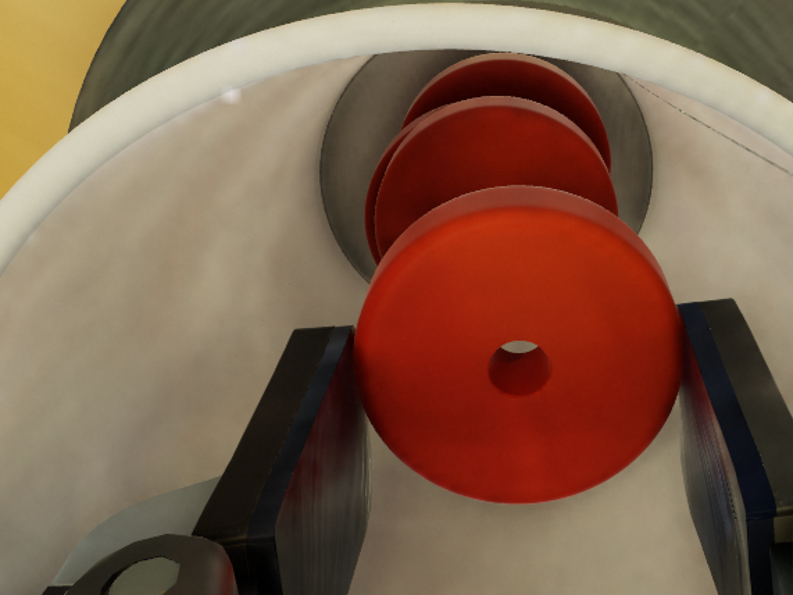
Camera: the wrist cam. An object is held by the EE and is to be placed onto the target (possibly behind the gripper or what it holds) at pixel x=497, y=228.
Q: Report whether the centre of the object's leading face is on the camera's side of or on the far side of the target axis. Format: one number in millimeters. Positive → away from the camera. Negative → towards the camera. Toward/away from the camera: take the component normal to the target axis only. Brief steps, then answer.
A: Leading end at [519, 326], target at [497, 228]
Gap along the axis ≈ 29.9 mm
Pushed straight on, it lands at [515, 235]
Its miss has a component of 6.8 px away from the camera
Scale that way ≈ 6.25 px/mm
Offset = 6.8 / 6.25 = 1.1 mm
=> 1.1
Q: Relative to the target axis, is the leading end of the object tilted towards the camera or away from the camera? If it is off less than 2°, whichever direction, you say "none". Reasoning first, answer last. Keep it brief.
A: If it were straight, the object would be seen about 27° from end-on
It's seen about 28° from end-on
Its rear end leans 28 - 27 = 1° away from the camera, so its leading end points towards the camera
=> none
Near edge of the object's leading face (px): [517, 181]
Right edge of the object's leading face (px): [671, 324]
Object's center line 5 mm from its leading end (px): [519, 347]
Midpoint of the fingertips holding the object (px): [523, 388]
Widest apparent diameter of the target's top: 243 px
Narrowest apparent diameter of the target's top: 226 px
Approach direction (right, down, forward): [-0.04, -0.26, 0.97]
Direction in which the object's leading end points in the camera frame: [-0.03, -0.28, 0.96]
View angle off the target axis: 21°
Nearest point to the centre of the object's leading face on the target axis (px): [496, 318]
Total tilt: 1°
